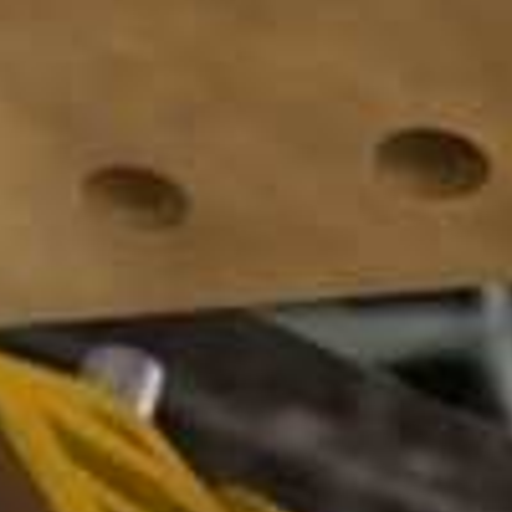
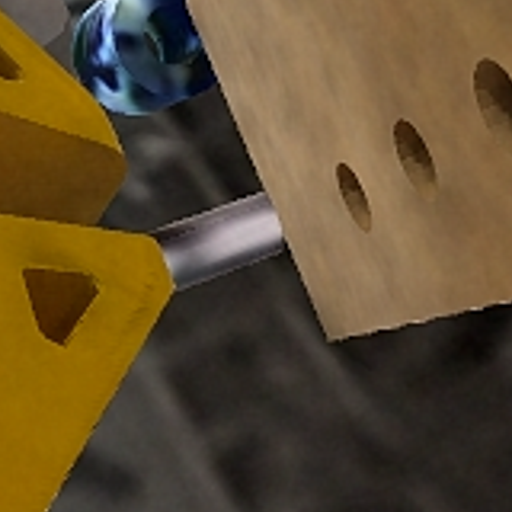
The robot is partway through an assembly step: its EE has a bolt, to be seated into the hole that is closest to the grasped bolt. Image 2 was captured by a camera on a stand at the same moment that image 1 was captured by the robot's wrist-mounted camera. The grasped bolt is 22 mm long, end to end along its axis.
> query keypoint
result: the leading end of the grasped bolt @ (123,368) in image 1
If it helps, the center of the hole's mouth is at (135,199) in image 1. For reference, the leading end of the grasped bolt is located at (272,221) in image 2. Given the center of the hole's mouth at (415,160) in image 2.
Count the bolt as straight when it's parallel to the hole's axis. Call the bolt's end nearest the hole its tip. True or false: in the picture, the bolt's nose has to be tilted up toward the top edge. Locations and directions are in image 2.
True

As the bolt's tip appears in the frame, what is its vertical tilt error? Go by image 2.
Tip tilted down

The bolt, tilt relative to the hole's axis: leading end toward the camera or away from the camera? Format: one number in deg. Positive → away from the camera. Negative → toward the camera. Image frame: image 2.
-1

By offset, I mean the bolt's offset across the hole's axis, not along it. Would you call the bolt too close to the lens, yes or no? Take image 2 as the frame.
Yes

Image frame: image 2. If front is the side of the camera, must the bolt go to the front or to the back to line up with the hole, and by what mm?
To the back, 2.5 mm.
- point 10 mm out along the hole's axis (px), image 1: (103,320)
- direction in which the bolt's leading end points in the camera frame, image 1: [0.29, -0.84, 0.46]
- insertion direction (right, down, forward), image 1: [0.24, -0.88, 0.42]
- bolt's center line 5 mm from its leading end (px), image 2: (210,243)
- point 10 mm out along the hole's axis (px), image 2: (310,206)
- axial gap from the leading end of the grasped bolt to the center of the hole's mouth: 14.0 mm
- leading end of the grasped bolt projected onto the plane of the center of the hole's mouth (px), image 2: (423,154)
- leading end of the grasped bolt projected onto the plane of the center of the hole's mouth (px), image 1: (167,195)

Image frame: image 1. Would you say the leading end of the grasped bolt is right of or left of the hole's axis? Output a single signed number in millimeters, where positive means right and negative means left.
+2.1
